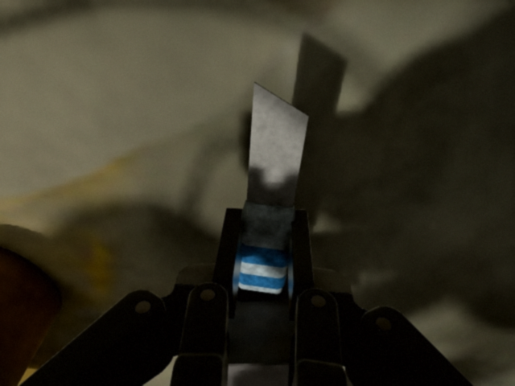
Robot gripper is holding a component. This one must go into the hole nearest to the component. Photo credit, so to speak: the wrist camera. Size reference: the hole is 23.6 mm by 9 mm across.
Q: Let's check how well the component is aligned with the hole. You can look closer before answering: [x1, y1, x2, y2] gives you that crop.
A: [160, 150, 390, 380]
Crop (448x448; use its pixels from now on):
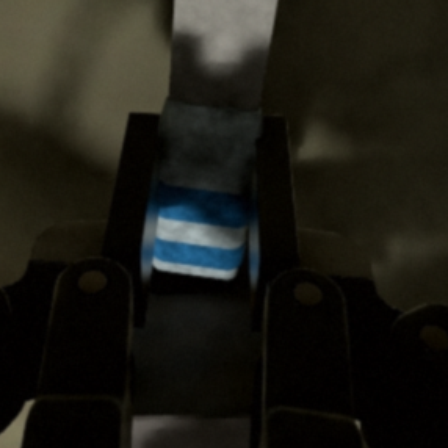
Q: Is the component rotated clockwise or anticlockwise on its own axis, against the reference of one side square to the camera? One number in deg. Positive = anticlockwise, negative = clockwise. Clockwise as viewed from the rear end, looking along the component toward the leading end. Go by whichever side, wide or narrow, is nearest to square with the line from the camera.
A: -1
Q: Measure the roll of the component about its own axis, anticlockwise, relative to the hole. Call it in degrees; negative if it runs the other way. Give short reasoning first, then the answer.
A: Across its leading end, its midline runs from (154, 263) to (234, 274)
Matched to the hole, that would run from (154, 266) to (234, 271)
So it's rolled about 5° clockwise
Final answer: -5
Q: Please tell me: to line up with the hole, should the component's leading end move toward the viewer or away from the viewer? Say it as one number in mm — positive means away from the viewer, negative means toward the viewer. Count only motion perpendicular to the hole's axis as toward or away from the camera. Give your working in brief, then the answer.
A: Leading end at (194, 268), hole at (194, 278)
Gap along the axis ≈ 4.4 mm
Pushed straight in, it lands at (195, 280)
Its miss has a component of 1.6 px toward the viewer
Scale that way ≈ 3.32 px/mm
Offset = 1.6 / 3.32 = 0.5 mm
Final answer: 0.5
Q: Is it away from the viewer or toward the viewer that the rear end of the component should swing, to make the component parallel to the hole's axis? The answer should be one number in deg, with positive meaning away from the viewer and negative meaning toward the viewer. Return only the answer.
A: 3
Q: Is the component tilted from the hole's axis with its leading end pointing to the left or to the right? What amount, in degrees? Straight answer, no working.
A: left, 10°
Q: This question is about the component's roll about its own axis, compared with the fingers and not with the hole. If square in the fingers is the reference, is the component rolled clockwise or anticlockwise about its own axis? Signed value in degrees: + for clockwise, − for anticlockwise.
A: 4
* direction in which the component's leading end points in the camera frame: [-0.07, 0.78, 0.62]
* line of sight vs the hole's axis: 37°
